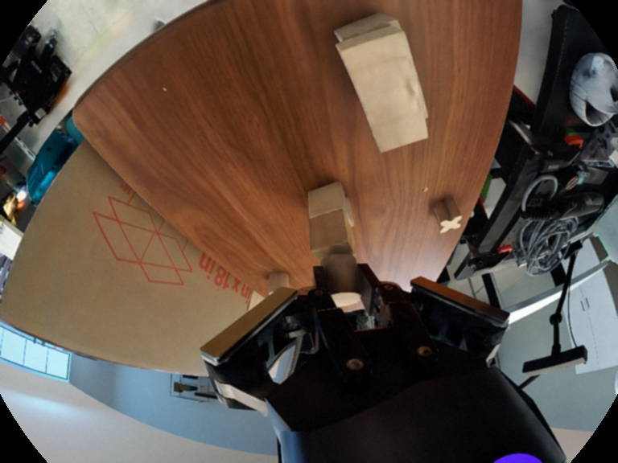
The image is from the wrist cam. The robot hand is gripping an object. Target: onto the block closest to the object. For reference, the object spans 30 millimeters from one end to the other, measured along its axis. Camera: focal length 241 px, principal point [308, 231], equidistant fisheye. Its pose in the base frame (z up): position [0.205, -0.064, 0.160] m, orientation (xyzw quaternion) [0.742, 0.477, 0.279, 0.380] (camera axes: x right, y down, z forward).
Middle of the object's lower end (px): [338, 262]
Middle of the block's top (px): [334, 255]
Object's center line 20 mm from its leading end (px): [340, 287]
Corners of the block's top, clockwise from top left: [309, 251], [348, 241], [357, 258], [323, 266]
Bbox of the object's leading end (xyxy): [319, 253, 356, 271]
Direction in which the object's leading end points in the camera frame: [-0.05, -0.80, 0.60]
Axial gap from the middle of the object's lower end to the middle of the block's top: 6 mm
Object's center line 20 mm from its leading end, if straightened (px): [340, 287]
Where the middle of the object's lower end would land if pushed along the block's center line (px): [337, 256]
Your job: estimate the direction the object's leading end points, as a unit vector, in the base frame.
[0.05, -0.02, -1.00]
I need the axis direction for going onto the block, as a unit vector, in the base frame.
[0.00, 0.00, -1.00]
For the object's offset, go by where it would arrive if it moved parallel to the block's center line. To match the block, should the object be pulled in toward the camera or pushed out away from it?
Pulled in
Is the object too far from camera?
Yes
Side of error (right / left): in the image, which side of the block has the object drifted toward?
Right
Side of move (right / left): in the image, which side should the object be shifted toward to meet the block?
Left
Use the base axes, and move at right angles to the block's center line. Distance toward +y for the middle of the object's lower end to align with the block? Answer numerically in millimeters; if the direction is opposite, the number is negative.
-1
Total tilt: 3°
